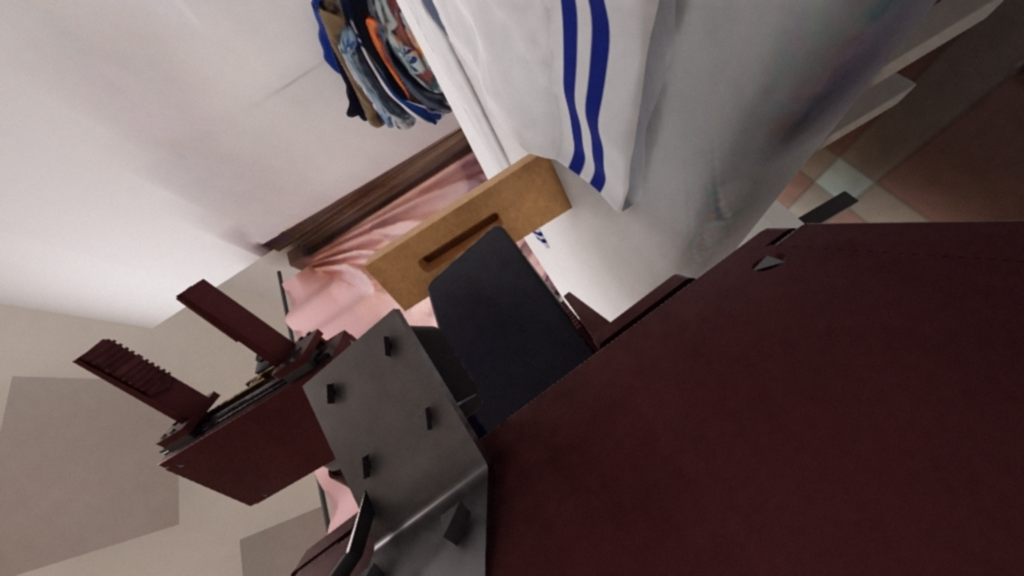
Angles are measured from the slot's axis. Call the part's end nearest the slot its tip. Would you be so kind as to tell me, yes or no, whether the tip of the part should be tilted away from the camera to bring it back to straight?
Yes
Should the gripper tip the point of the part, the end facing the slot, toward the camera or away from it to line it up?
Away from it
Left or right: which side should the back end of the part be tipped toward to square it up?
Left
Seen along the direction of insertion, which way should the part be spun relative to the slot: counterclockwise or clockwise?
It should be spun clockwise.
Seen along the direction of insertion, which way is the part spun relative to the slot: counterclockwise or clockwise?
It's spun counterclockwise.
